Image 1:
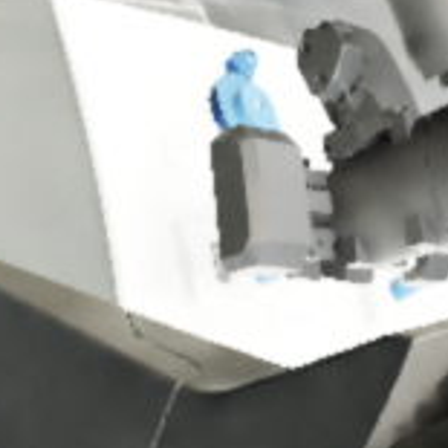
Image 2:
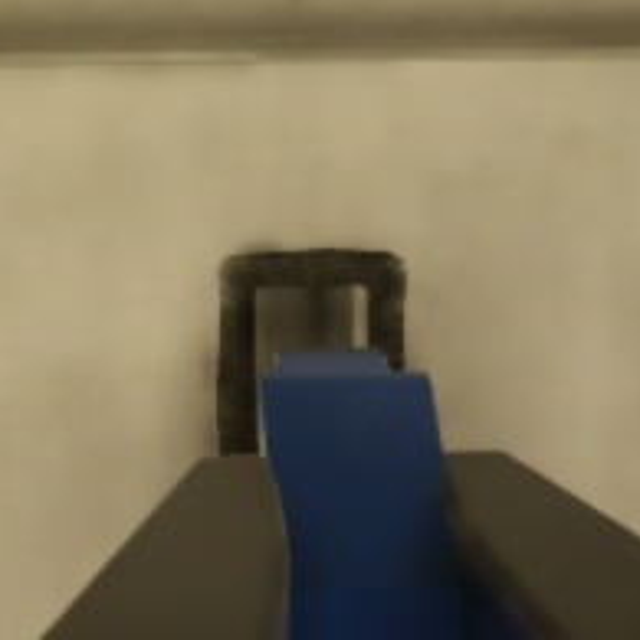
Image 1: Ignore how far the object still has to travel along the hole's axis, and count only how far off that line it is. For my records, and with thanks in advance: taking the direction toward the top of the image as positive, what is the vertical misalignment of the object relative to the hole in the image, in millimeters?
-1.9 mm
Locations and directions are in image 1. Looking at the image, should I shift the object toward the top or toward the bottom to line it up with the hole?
Shift it toward the top of the image.
